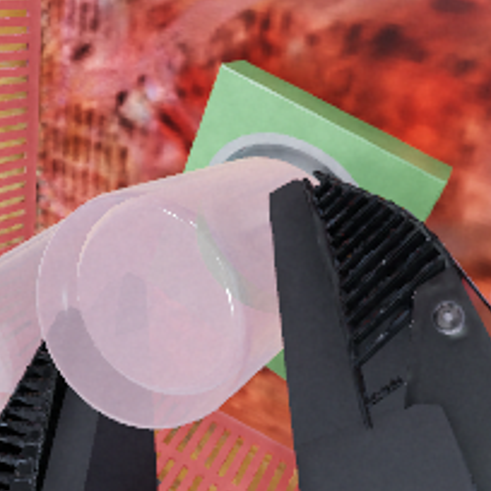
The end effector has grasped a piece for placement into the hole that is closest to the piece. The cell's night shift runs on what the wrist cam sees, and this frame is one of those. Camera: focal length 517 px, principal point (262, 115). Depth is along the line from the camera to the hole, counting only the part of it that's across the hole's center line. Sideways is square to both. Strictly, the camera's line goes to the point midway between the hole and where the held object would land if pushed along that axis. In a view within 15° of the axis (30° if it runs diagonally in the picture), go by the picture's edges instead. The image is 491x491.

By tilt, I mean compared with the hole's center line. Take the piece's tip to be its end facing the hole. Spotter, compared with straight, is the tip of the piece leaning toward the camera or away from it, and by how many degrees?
Away from the camera, 14°
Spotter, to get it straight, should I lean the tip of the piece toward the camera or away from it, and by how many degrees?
Toward the camera, 14°
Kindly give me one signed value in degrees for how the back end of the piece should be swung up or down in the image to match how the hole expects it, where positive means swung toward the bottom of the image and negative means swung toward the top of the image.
+6°
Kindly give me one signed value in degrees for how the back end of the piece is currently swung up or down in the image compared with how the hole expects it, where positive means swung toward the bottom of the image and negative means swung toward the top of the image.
-6°
